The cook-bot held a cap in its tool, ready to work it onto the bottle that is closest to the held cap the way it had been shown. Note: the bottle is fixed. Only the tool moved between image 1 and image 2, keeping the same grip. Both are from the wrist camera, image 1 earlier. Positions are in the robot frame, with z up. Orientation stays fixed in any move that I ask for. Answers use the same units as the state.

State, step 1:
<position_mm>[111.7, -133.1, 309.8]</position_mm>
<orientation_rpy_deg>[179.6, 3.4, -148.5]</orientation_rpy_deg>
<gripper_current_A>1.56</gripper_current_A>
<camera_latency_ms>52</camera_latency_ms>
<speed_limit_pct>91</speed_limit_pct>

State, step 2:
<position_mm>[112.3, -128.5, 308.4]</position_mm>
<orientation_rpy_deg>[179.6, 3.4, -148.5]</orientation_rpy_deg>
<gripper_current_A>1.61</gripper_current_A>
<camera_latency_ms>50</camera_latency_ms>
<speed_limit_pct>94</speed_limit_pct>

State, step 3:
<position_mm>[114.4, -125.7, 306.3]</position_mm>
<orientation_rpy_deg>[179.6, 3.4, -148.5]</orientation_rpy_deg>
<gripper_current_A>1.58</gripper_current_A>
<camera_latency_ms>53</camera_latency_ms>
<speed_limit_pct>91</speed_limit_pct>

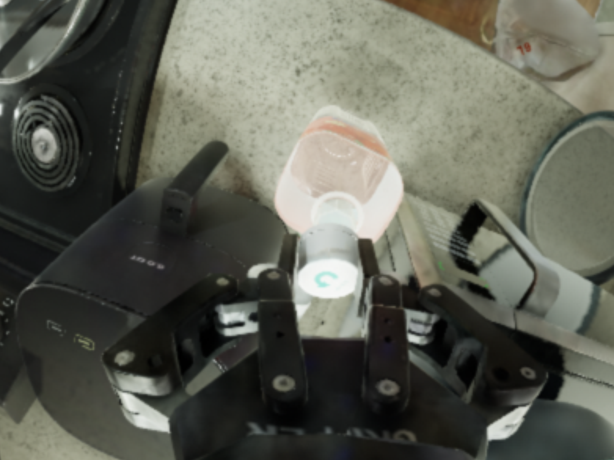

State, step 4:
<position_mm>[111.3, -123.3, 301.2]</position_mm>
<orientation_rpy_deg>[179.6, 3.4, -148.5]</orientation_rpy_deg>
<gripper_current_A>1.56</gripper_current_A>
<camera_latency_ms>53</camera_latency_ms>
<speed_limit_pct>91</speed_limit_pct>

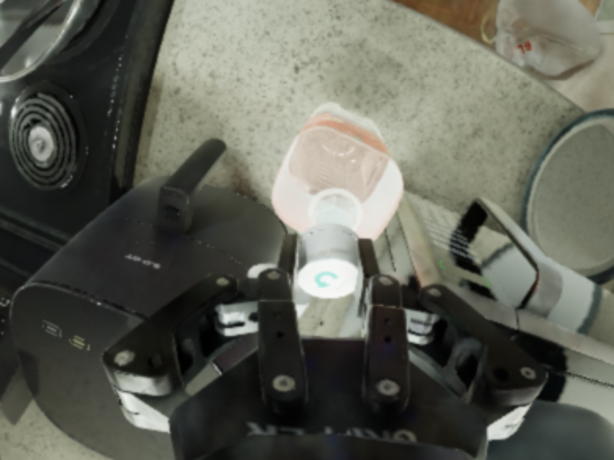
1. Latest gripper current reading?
1.56 A
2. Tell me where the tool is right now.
[111.3, -123.3, 301.2]
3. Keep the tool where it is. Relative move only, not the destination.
[0.0, 0.0, 0.0]
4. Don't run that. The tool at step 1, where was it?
[111.7, -133.1, 309.8]
